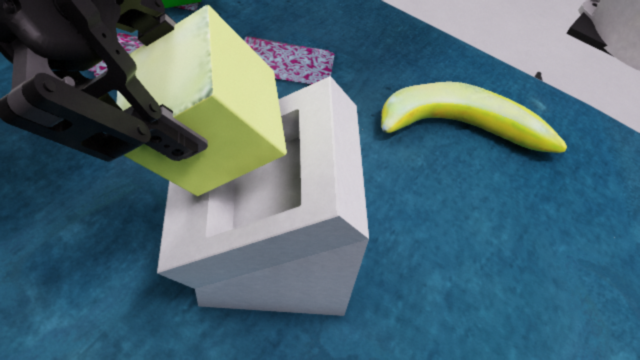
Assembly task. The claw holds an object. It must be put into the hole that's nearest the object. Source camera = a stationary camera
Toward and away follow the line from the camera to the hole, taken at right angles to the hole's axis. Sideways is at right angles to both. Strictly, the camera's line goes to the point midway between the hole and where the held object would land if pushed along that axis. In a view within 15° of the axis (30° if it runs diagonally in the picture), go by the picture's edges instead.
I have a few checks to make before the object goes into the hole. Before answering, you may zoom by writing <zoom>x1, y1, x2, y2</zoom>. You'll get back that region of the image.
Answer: <zoom>70, 20, 370, 320</zoom>
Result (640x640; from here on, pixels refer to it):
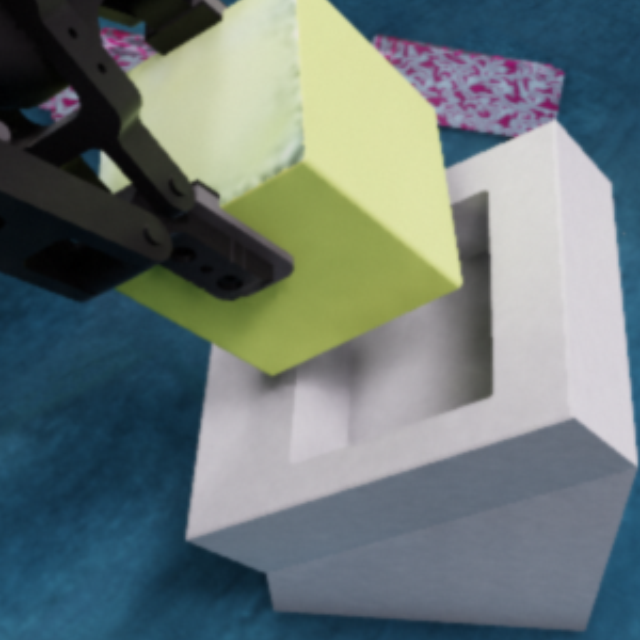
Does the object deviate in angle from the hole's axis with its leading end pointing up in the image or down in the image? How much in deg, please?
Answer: 1 degree up
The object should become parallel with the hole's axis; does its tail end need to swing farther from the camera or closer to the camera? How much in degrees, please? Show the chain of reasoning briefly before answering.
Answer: Leading end at [356, 241]
50 mm back along its center line: [245, 156]
If it were straight, that would be at [242, 150]
The difference has a component of 5.7 px closer to the camera
At about 1.9 px/mm, that's 5.7 / 1.9 = 3.0 mm
Its tail end leans asin(3.0 / 50) = 3° that way, so its leading end points farther from the camera
Answer: 3 degrees farther
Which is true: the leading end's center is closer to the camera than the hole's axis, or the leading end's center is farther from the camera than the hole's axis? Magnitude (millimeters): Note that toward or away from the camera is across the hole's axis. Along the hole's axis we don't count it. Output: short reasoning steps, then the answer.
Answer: Leading end at [356, 241], hole at [390, 325]
Gap along the axis ≈ 8.7 mm
Pushed straight in, it lands at [373, 254]
Its miss has a component of 55.7 px farther from the camera
Scale that way ≈ 2.09 px/mm
Offset = 55.7 / 2.09 = 26.7 mm
Answer: 26.7 mm farther
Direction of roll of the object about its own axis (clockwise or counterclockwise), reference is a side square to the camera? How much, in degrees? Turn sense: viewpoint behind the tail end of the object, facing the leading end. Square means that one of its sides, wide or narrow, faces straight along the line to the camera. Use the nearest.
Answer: 36 degrees clockwise
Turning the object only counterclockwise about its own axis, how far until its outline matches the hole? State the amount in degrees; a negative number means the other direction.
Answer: -6
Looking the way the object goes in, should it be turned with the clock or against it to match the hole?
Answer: With it
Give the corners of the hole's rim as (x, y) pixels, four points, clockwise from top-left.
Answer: [305, 267], [489, 188], [493, 396], [288, 465]
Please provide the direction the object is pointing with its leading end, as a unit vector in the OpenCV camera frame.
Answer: [0.49, 0.40, 0.77]
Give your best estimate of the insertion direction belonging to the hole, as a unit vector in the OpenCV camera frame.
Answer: [0.52, 0.44, 0.73]
